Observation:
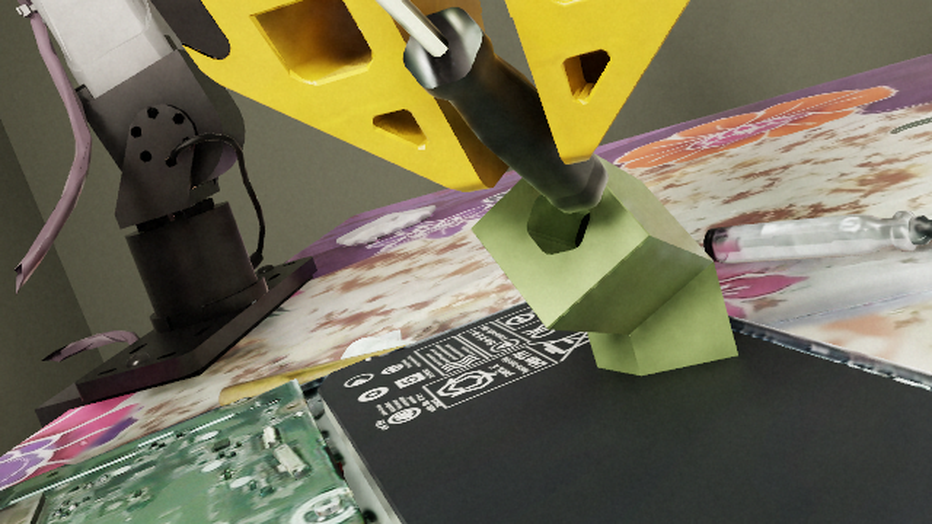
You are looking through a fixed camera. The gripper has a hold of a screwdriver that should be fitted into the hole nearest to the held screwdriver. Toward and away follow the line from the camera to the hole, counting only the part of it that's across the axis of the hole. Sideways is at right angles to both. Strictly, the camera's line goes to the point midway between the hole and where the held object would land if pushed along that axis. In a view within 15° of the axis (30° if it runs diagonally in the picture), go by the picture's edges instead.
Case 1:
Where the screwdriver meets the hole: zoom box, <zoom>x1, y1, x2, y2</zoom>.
<zoom>390, 20, 740, 370</zoom>
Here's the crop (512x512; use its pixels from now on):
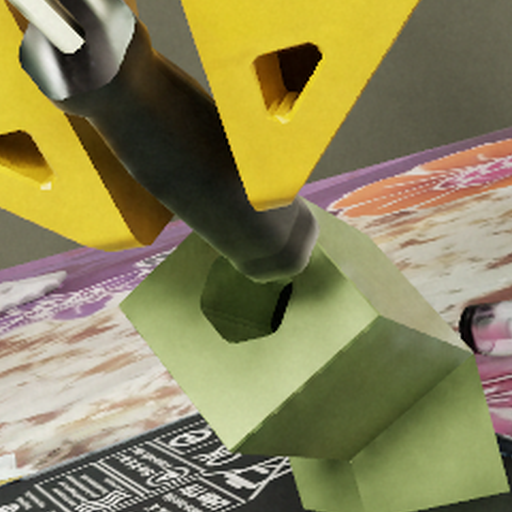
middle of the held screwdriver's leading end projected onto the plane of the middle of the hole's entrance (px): [308, 257]

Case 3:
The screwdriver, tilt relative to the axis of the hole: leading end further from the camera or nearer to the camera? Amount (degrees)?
1.3° further
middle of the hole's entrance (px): [245, 294]

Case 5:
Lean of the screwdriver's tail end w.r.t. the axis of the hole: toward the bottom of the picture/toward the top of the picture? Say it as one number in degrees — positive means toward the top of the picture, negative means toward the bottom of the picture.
8.0
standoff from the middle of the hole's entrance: 0.010 m
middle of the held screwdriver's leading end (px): [278, 243]

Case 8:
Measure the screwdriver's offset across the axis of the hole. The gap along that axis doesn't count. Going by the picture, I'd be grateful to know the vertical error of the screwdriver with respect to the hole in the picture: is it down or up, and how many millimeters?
Up, 7 mm

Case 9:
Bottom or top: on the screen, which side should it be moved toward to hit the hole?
bottom
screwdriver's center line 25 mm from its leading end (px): [198, 162]

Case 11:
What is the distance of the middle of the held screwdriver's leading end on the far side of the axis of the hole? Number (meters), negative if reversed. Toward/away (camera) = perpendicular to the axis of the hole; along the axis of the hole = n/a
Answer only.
-0.005
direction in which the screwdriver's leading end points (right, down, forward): [0.40, 0.21, 0.89]
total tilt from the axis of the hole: 8.1°
